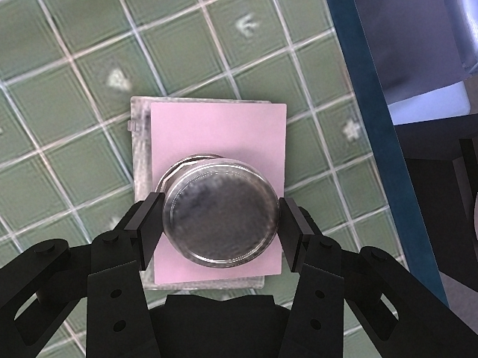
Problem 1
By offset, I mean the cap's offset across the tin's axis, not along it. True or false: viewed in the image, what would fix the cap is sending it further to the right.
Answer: False

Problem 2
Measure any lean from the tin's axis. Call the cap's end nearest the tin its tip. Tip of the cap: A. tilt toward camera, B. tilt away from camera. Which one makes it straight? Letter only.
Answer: B

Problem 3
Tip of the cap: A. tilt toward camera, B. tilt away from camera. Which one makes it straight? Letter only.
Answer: B

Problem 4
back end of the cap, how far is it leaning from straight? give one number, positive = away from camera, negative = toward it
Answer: +9°
